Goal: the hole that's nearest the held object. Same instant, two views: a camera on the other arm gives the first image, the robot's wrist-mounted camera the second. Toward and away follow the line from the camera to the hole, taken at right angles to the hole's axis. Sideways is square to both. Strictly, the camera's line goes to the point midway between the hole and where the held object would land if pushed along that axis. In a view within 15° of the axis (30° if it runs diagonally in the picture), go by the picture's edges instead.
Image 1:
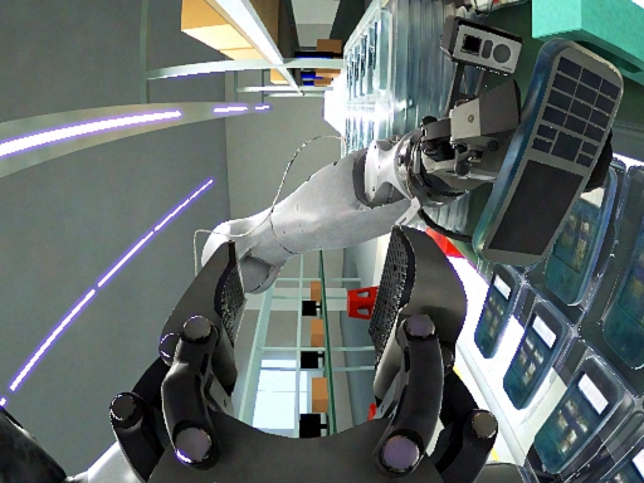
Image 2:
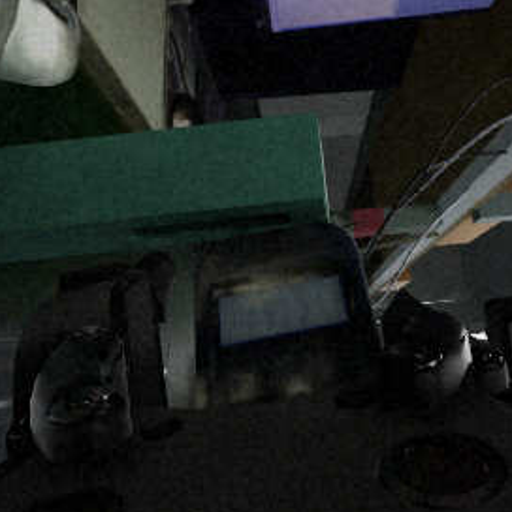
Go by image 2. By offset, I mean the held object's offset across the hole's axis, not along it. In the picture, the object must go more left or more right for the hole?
More left
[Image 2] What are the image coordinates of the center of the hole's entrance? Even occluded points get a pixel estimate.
(207, 226)
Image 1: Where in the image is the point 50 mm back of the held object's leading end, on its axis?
(559, 143)
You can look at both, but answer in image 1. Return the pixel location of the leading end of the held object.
(590, 51)
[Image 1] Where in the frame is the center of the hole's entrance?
(611, 58)
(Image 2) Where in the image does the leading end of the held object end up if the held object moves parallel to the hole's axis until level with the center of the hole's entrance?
(272, 223)
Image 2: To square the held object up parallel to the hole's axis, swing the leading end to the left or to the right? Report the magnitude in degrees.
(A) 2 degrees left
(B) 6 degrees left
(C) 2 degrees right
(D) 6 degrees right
C
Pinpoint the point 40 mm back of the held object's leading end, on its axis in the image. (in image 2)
(288, 357)
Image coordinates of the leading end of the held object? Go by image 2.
(273, 234)
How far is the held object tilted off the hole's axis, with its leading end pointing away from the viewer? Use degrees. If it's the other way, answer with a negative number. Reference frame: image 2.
15
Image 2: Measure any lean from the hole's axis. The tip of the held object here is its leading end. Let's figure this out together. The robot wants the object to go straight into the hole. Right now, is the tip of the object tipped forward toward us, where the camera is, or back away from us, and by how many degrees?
Back away from us, 15 degrees.
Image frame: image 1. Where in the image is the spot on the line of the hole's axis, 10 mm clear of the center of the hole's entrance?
(610, 76)
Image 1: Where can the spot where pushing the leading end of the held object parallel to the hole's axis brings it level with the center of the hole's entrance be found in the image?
(590, 44)
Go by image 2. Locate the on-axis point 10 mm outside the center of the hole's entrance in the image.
(207, 257)
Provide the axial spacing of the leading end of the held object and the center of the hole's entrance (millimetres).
4 mm
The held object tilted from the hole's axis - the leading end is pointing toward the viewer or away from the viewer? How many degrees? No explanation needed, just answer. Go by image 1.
Toward, 7 degrees
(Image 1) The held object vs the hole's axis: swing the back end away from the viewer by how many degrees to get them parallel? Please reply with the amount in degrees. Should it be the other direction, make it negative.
-7
